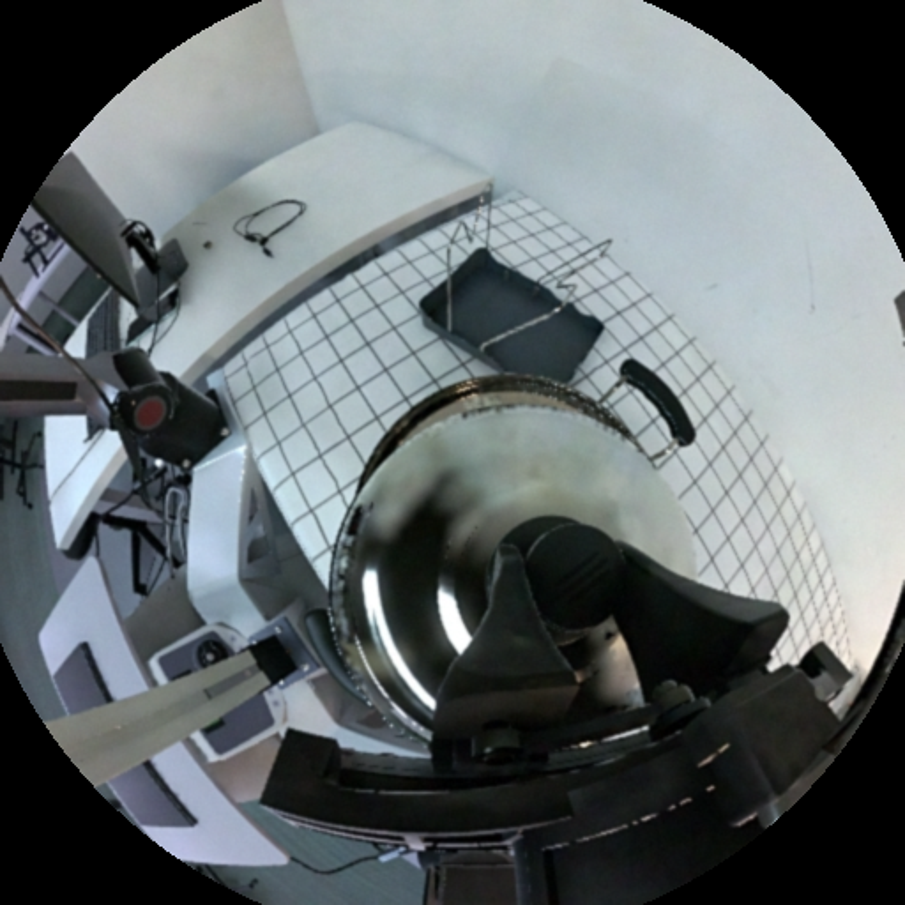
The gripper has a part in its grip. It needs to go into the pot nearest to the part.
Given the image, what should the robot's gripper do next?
Tilt the part's back end 8.4° toward the bottom of the picture, pivoting on its leading end. Move the part 2 mm to the right and 31 mm toward the top of the picture. Then guide it straight in.

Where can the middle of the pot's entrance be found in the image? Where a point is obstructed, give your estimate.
(519, 529)

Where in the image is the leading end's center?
(528, 584)

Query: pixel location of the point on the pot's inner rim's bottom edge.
(517, 686)

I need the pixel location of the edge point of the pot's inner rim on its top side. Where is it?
(511, 376)

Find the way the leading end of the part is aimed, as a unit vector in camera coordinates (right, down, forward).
[-0.01, 0.39, 0.92]

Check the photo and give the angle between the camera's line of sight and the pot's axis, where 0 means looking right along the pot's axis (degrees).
10.2°

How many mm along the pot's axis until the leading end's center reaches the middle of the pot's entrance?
Hard to tell from nearly end-on: probably 36 to 59 mm. A side view would settle it.

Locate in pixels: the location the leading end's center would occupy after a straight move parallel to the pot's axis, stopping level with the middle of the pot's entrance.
(516, 577)
